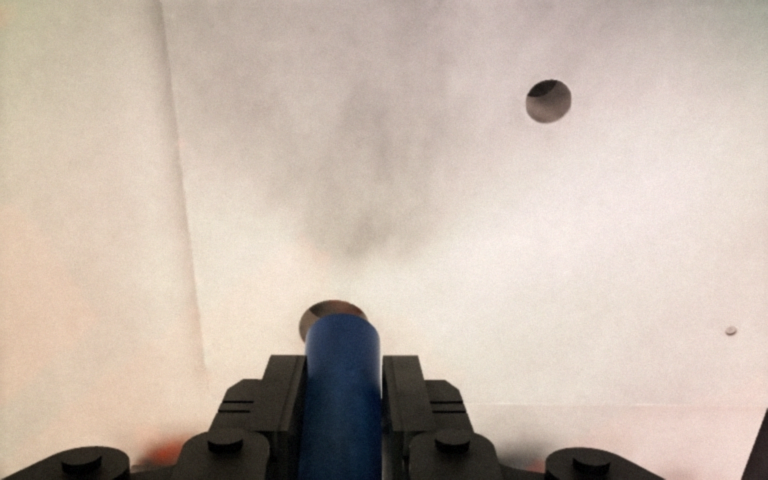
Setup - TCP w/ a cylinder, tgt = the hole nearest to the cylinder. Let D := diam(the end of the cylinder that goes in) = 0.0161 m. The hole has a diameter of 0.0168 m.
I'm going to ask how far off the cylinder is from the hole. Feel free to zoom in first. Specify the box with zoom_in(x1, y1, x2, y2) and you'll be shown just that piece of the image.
zoom_in(130, 70, 540, 480)
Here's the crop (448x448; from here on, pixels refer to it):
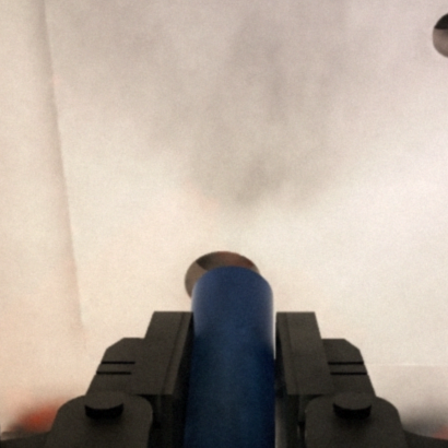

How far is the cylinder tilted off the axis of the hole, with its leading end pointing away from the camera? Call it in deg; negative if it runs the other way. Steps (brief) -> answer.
If it were straight, the cylinder would be seen about 39° from end-on
It's seen about 42° from end-on
Its back end leans 42 - 39 = 3° further from the camera, so its leading end points nearer to the camera
=> -3

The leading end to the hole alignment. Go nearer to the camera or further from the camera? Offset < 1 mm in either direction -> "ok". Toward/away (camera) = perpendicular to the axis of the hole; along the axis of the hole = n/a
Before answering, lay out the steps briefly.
Leading end at [233, 295], hole at [223, 283]
Gap along the axis ≈ 17.2 mm
Pushed straight in, it lands at [235, 243]
Its miss has a component of 39.8 px nearer to the camera
Scale that way ≈ 3.72 px/mm
Offset = 39.8 / 3.72 = 10.7 mm
=> Further

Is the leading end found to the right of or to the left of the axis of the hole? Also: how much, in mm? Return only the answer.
Right, 2.1 mm
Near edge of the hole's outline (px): [225, 251]
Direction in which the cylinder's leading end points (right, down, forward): [-0.01, -0.58, 0.82]
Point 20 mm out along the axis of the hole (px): [219, 345]
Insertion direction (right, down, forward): [-0.01, -0.53, 0.85]
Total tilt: 3°
